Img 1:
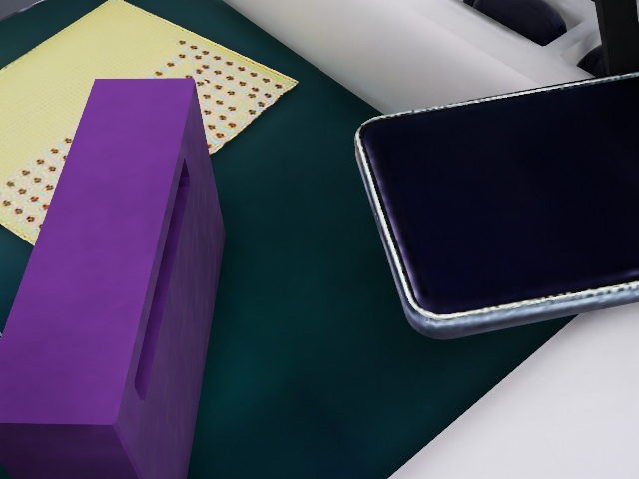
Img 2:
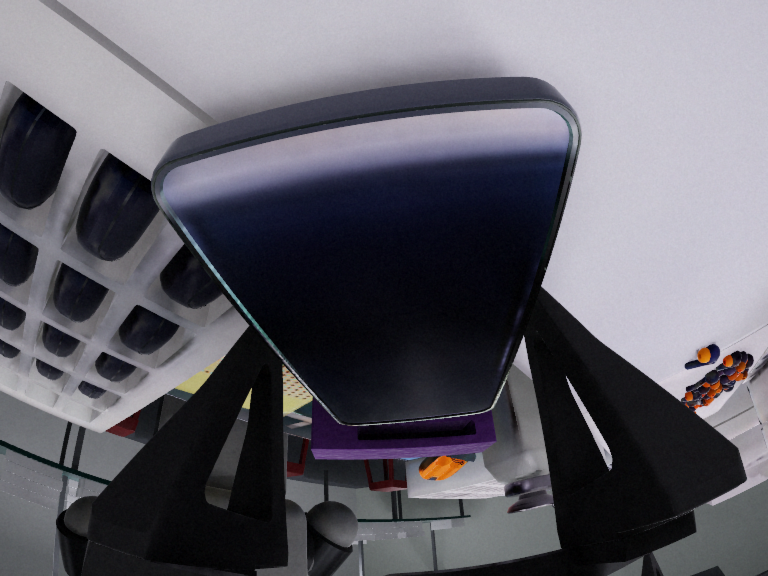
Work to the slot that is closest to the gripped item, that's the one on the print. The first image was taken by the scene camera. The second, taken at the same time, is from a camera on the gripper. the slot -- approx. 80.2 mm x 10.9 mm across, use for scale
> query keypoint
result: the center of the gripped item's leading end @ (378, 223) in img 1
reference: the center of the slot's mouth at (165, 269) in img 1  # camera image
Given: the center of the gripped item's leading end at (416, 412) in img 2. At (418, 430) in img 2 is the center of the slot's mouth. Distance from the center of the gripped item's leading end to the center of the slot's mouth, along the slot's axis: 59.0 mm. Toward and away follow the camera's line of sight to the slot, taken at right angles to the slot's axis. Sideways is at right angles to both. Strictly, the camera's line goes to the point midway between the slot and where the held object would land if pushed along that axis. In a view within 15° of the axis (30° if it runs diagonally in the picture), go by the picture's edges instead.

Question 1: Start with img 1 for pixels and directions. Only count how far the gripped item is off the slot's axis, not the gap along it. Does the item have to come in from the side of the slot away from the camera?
Yes
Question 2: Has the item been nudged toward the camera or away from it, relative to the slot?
Away from it
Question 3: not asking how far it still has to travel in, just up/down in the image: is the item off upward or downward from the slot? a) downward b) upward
b
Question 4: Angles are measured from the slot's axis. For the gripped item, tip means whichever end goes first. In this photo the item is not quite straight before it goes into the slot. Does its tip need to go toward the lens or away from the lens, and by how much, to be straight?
Away from the lens, 7°
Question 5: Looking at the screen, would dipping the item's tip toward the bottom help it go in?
No
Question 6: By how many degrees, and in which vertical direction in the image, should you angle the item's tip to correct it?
11° up
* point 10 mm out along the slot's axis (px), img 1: (201, 269)
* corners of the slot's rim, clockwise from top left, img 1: (184, 156), (190, 181), (143, 407), (133, 384)
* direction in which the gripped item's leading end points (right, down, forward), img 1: [-0.98, 0.18, -0.06]
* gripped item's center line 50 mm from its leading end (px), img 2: (408, 378)
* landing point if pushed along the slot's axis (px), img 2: (402, 441)
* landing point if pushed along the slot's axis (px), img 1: (167, 222)
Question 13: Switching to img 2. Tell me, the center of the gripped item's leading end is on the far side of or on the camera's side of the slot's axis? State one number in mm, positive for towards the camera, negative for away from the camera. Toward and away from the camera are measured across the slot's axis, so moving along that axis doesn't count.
11.8
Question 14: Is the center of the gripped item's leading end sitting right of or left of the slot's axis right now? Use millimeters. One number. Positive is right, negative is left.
-5.9
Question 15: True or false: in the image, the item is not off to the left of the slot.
False
